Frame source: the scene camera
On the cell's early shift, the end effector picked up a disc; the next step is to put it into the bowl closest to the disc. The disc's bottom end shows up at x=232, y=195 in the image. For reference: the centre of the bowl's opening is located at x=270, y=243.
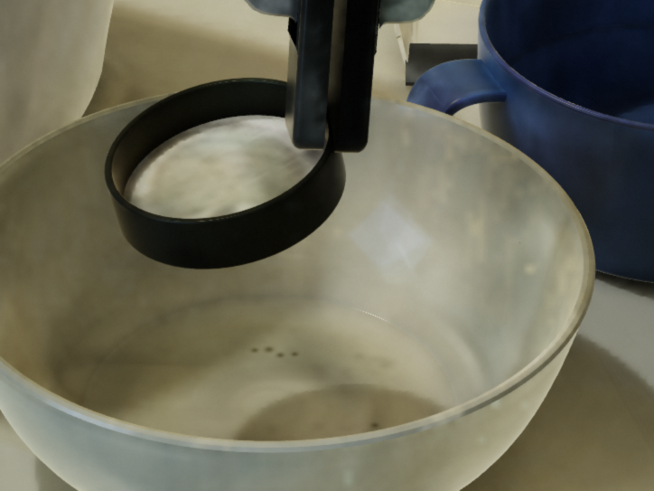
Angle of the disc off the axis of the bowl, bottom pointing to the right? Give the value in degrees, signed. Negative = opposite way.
12
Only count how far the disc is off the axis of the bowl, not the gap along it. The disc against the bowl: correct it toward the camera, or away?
away
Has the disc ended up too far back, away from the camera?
No
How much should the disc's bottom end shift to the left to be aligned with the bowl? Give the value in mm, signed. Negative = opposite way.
-8.3
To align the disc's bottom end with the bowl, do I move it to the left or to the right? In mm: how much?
8.3 mm right
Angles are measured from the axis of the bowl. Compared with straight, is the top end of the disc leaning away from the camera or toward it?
Toward
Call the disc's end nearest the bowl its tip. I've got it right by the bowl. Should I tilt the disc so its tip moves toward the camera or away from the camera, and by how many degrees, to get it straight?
Tip toward the camera, 5°
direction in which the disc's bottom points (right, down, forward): [0.18, 0.77, 0.62]
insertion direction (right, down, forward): [-0.02, 0.83, 0.55]
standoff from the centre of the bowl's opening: 14.0 mm
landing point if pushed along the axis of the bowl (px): x=232, y=249
